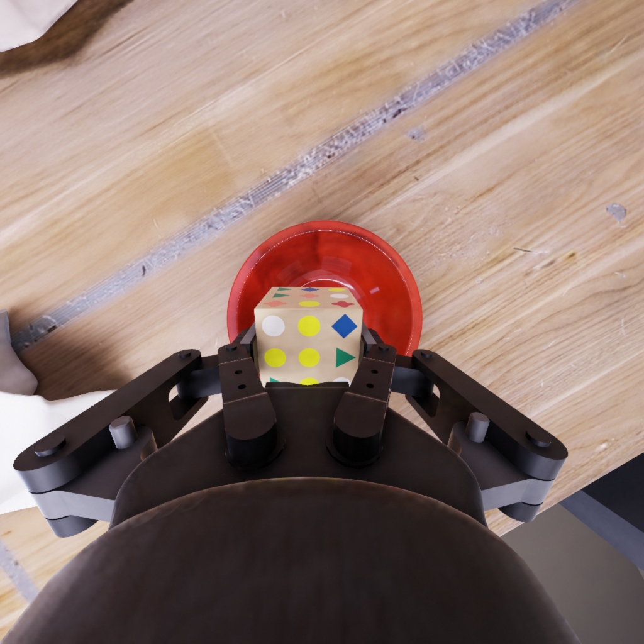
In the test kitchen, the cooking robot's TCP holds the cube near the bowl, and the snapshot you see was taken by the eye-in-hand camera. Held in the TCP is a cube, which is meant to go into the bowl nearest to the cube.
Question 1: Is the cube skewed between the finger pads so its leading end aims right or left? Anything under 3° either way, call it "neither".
neither
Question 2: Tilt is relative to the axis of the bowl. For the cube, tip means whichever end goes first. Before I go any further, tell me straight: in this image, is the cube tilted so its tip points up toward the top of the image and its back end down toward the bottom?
Yes
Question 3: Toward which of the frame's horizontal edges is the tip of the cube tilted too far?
Toward the top edge
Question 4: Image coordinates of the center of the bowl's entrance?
(326, 320)
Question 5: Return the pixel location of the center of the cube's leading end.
(310, 322)
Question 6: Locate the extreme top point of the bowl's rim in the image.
(326, 230)
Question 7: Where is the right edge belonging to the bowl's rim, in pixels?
(413, 320)
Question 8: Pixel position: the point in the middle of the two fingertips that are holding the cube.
(309, 336)
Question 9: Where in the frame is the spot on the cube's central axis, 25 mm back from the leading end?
(309, 335)
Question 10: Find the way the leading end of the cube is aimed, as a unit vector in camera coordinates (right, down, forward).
[-0.04, -0.34, 0.94]
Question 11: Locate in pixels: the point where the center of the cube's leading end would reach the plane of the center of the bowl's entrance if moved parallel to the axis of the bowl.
(310, 321)
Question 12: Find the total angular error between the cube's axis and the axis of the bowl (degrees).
16
